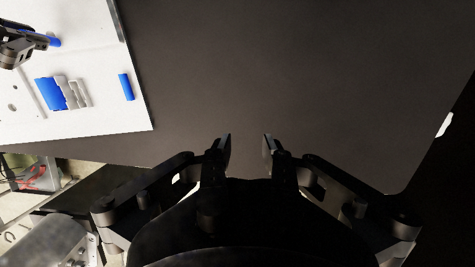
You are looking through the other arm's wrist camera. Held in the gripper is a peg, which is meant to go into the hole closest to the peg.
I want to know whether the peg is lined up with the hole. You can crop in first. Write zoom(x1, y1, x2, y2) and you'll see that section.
zoom(10, 0, 110, 100)
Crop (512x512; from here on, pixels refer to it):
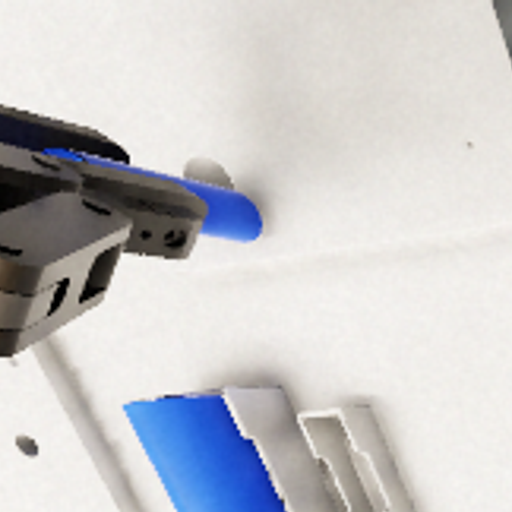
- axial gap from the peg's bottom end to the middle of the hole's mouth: 2.8 mm
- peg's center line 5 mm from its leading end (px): [221, 213]
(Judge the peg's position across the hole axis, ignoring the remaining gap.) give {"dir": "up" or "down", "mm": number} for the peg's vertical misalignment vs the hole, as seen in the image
{"dir": "down", "mm": 8.6}
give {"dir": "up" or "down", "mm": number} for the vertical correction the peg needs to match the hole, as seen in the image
{"dir": "up", "mm": 8.6}
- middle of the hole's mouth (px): [208, 184]
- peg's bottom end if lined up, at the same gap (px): [199, 182]
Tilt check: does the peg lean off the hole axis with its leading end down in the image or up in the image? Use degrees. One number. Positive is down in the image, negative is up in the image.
3
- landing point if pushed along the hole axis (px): [245, 218]
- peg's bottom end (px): [236, 216]
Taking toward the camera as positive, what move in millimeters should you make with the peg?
-10.5 mm
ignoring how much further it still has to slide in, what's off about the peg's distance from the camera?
it's too close
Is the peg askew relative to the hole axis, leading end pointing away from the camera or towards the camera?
away
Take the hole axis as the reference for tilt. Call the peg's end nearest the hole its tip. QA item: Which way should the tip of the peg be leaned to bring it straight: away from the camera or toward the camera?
The tip should be leaned 6° toward the camera.
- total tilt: 7 degrees
